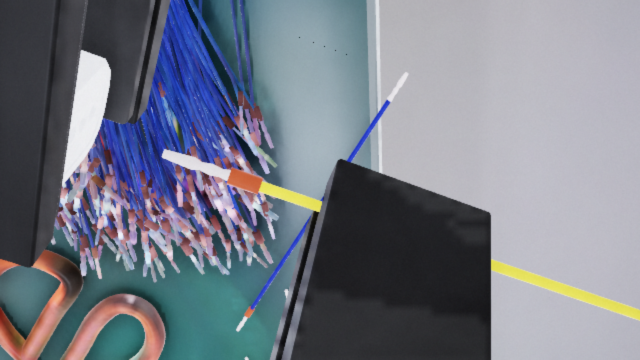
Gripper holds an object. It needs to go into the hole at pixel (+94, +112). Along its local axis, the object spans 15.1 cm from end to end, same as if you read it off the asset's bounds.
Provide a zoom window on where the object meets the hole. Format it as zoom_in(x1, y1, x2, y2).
zoom_in(20, 40, 290, 310)
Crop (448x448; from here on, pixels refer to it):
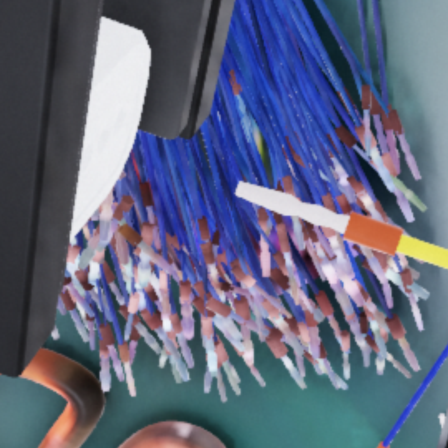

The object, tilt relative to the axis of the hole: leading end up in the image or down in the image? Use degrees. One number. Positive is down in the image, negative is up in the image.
1

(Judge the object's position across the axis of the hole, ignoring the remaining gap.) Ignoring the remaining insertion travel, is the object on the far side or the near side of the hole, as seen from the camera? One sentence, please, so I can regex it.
It is on the far side.

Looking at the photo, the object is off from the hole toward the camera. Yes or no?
No

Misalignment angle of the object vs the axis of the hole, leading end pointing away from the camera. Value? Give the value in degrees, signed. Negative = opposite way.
-1

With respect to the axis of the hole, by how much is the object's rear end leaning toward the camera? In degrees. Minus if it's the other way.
-1

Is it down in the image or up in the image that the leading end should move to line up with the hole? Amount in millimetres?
up, 2.6 mm

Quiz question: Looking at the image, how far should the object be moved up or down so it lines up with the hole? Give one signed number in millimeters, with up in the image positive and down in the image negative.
+2.6 mm
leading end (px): (237, 188)
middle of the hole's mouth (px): (122, 120)
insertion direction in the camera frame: [-0.94, -0.33, -0.09]
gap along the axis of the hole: 12.6 mm
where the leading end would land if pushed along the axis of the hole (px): (121, 147)
